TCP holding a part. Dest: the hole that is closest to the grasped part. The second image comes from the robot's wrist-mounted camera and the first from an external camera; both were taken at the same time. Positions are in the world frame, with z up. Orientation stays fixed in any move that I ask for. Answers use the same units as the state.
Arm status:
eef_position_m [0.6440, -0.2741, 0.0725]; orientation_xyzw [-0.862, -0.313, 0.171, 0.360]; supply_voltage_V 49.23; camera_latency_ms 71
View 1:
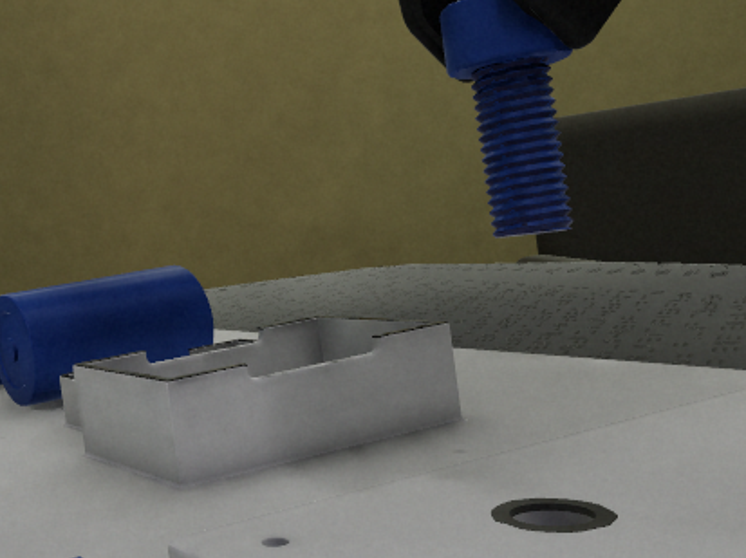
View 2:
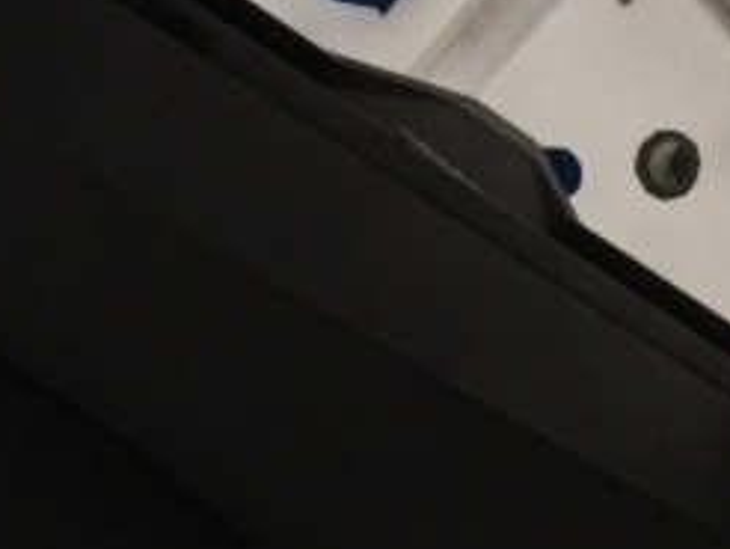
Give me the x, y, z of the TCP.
[0.6440, -0.2741, 0.0725]

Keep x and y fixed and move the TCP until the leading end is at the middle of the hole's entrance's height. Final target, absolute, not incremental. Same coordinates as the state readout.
[0.6440, -0.2741, 0.0385]

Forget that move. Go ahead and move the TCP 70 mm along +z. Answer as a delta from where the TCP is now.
[0.0000, 0.0000, 0.0700]
